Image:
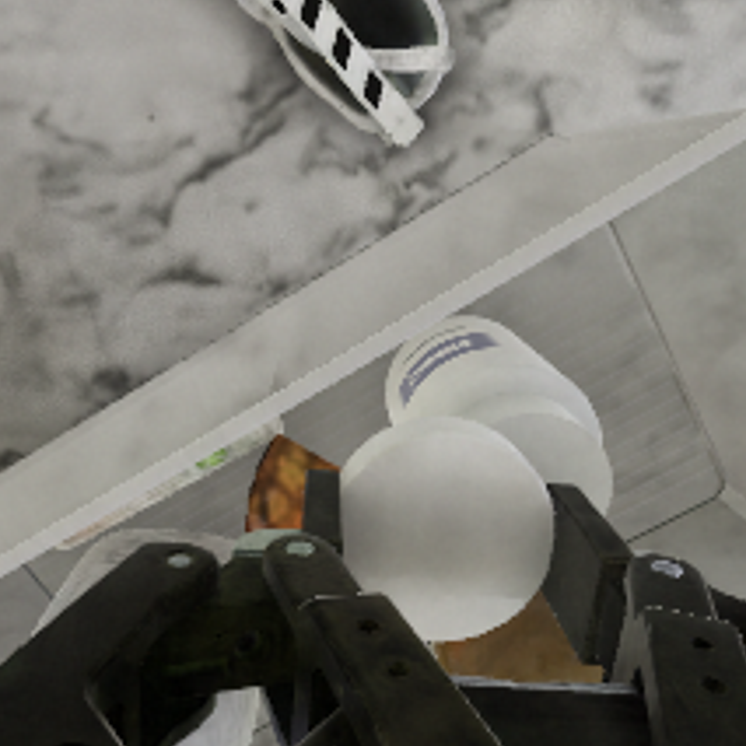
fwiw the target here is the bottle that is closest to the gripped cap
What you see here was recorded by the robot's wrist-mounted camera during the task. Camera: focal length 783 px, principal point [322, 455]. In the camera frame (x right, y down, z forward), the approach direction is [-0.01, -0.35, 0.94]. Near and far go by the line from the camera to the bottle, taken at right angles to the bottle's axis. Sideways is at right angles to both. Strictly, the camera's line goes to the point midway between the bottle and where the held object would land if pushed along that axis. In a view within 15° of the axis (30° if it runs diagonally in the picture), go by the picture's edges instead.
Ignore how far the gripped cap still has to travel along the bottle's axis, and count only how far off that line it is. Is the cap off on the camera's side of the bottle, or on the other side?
the camera's side

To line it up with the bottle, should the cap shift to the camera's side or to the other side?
the other side

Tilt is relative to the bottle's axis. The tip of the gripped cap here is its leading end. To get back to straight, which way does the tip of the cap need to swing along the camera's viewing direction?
Toward the camera

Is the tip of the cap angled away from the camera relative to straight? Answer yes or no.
yes
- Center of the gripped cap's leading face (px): [433, 518]
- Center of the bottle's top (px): [527, 494]
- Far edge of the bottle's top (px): [558, 561]
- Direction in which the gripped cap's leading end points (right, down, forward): [-0.01, -0.28, 0.96]
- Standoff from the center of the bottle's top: 14 mm
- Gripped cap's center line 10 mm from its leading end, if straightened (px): [440, 539]
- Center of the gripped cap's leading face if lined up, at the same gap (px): [543, 520]
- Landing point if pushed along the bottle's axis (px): [425, 493]
